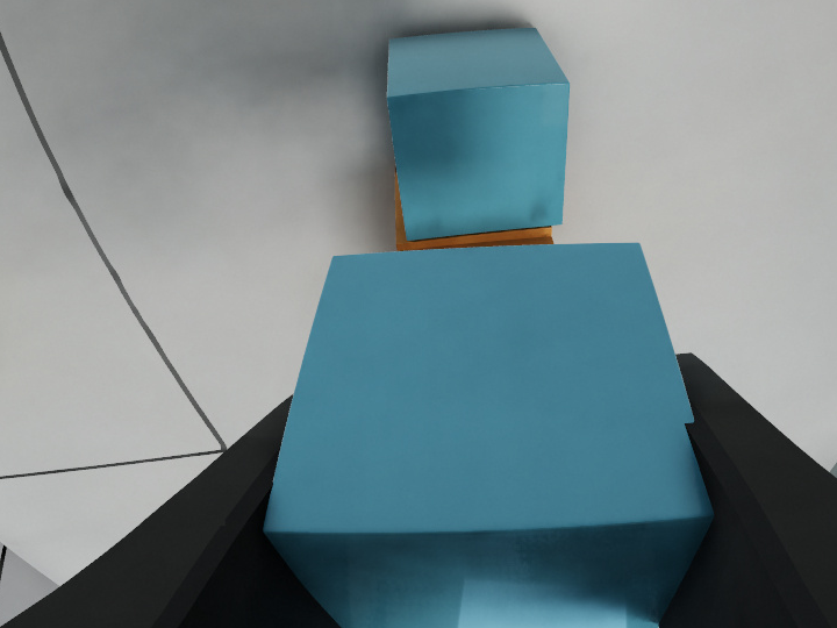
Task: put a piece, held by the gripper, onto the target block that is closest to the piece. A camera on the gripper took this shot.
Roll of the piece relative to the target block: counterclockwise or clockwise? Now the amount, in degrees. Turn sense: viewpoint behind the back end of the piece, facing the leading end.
counterclockwise, 1 deg
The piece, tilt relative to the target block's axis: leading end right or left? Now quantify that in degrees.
right, 6 deg
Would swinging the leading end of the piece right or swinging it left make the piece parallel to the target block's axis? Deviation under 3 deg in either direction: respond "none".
left
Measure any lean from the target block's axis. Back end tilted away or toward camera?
toward
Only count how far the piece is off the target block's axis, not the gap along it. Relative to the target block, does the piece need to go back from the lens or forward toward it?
Back from the lens, 7 mm.
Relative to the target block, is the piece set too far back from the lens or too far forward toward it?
Too far forward toward the lens, 7 mm.
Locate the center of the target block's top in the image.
(482,165)
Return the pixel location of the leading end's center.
(492,355)
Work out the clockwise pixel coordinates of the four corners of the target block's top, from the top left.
(385,96), (571,81), (563,225), (405,242)
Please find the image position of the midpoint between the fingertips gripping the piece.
(495,434)
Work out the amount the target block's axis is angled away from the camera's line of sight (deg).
31 deg
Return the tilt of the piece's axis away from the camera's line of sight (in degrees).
46 deg
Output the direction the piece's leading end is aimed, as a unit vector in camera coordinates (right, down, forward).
[-0.04, -0.73, 0.69]
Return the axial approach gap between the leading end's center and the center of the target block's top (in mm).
64 mm
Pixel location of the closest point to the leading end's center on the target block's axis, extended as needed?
(531,376)
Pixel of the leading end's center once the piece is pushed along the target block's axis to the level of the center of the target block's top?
(455,145)
